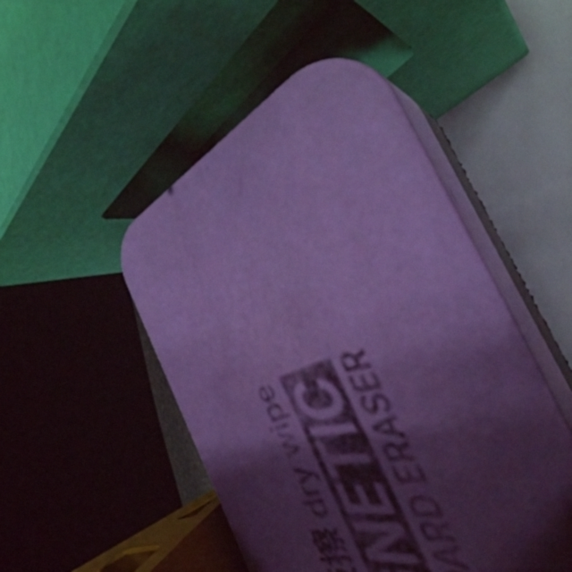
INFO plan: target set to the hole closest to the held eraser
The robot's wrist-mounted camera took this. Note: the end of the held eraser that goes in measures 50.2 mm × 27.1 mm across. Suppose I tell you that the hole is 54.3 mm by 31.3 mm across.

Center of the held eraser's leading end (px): [256, 159]
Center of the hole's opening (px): [248, 140]
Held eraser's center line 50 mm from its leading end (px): [395, 449]
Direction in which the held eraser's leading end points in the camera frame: [-0.43, -0.90, 0.10]
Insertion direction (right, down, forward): [-0.40, -0.90, 0.16]
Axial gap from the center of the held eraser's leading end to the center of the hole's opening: 5.9 mm
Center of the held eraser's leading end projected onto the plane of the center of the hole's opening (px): [242, 128]
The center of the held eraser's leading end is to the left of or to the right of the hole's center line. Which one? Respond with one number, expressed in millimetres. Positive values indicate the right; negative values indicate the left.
-0.1
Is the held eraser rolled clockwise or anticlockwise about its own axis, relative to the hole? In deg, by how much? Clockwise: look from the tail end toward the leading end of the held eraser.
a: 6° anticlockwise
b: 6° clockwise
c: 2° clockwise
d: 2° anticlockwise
b
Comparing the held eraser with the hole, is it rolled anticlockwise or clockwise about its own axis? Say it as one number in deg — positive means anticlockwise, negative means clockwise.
-6
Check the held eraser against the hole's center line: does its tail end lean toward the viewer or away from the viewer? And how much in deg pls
Away, 3°
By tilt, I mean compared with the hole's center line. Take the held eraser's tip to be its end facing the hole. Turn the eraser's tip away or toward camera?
away
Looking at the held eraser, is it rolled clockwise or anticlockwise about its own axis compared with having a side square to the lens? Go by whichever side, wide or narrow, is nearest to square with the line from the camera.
Anticlockwise
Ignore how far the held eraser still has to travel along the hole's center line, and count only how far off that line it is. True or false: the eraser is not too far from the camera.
True
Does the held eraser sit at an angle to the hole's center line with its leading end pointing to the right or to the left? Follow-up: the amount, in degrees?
Left, 1°
